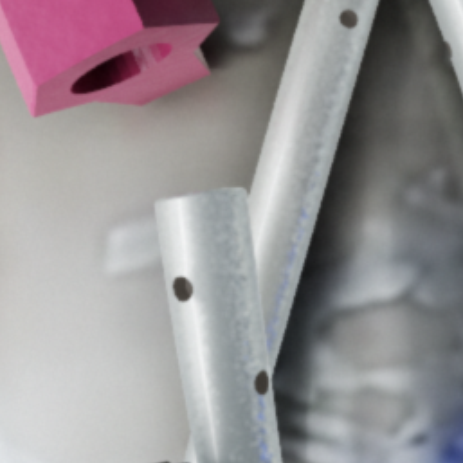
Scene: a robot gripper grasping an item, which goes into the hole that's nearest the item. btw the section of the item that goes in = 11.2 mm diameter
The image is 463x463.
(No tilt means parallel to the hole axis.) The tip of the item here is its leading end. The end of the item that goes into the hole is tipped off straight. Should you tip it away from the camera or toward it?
toward

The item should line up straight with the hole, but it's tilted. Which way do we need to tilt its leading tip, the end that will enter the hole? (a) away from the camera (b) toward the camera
b

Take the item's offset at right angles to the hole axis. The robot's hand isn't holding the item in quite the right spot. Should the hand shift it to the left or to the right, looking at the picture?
It should shift it to the left.

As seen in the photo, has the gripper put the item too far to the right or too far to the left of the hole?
It has put it too far to the right.

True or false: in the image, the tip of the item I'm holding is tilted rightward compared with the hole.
True

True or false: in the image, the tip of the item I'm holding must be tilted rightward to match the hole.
False
